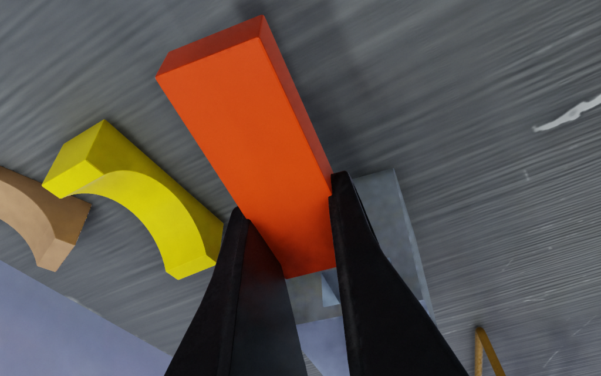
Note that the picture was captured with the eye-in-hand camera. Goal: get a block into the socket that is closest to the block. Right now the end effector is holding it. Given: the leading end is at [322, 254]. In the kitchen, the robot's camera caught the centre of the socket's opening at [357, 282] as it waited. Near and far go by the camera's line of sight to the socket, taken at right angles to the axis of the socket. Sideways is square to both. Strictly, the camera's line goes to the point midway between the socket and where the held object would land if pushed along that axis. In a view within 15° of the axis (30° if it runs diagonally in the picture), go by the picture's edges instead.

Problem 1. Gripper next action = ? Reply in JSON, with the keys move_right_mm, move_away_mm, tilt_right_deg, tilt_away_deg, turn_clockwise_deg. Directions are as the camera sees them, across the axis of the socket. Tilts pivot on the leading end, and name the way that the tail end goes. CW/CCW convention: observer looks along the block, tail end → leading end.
{"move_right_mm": 6.0, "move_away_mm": 1.8, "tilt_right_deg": -1, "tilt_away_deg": -5, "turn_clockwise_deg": 1}
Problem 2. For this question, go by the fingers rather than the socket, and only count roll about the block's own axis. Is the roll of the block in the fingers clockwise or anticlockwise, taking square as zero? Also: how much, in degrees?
Anticlockwise, 1 degree
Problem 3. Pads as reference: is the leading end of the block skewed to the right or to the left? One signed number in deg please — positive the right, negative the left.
-1
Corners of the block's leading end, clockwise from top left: [286, 248], [358, 229], [362, 261], [285, 280]
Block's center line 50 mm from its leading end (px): [258, 135]
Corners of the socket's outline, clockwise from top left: [321, 272], [390, 257], [397, 292], [322, 307]
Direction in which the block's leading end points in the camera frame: [0.37, 0.71, 0.60]
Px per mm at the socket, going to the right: 2.7
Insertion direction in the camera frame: [0.35, 0.65, 0.67]
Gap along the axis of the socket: 25.4 mm
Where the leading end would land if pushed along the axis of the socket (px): [344, 293]
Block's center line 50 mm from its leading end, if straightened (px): [260, 145]
